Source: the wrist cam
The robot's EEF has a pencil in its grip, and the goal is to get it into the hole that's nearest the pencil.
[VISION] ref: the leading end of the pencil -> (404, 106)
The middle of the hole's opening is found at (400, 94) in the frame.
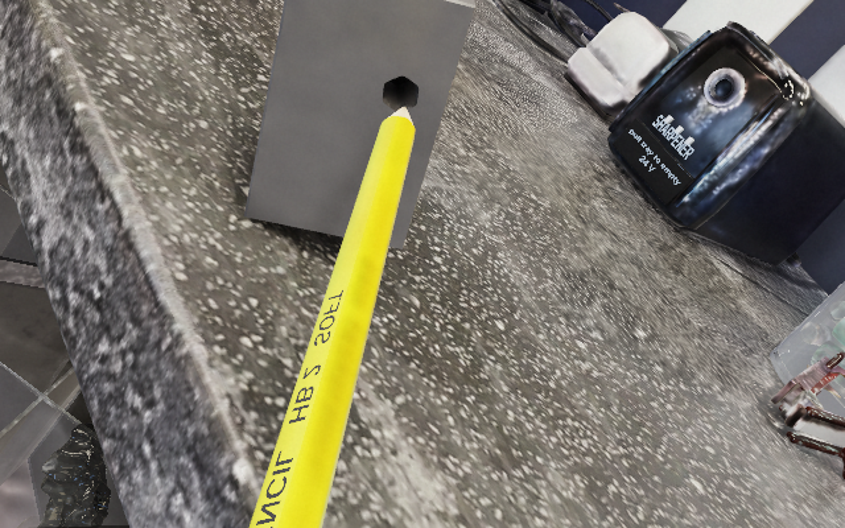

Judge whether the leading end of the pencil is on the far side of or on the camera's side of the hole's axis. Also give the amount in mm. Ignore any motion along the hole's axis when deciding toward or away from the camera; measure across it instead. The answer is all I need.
camera's side, 1.6 mm
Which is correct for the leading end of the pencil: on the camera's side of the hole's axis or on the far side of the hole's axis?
camera's side
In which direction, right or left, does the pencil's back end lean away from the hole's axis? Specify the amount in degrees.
left, 7°
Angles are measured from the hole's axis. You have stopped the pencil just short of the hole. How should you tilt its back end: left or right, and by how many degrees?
Right, 7°
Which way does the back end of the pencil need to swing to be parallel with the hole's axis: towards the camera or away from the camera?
away
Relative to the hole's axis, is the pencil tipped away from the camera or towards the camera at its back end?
towards
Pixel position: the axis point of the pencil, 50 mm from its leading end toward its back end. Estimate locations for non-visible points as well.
(373, 217)
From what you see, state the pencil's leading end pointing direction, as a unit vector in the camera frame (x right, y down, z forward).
[0.08, -0.51, 0.86]
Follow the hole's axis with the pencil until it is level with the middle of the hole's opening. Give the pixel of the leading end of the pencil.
(403, 87)
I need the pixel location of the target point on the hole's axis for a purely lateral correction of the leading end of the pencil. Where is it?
(401, 113)
